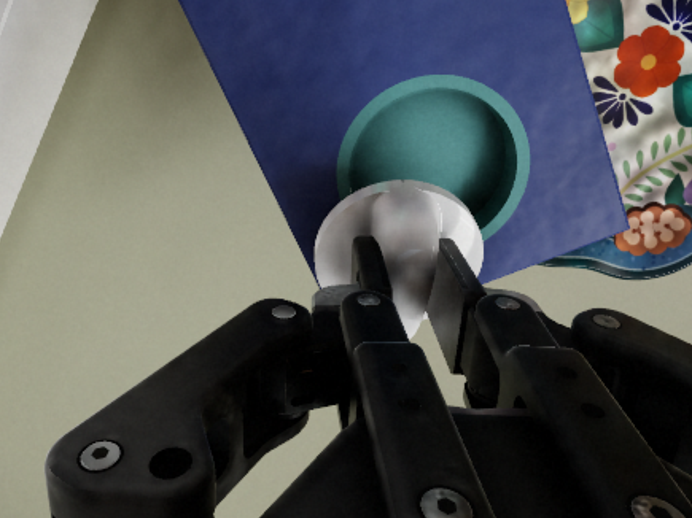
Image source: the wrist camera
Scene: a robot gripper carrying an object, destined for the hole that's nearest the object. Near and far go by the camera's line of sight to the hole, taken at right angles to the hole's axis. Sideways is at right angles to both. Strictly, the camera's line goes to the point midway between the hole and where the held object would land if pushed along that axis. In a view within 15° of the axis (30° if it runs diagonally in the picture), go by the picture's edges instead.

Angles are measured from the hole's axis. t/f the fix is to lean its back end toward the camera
true

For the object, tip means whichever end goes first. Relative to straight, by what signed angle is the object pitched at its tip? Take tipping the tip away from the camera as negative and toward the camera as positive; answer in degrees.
+9°

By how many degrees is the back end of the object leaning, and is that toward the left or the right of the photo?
5°, toward the left.

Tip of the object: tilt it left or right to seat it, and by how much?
Left by 5°

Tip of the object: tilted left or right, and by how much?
Right by 5°

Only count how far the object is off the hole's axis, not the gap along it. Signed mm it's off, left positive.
21.4 mm

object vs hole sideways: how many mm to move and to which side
21.4 mm, right

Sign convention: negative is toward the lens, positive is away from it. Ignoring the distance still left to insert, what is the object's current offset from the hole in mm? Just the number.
14.4

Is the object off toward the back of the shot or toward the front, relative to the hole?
Toward the back
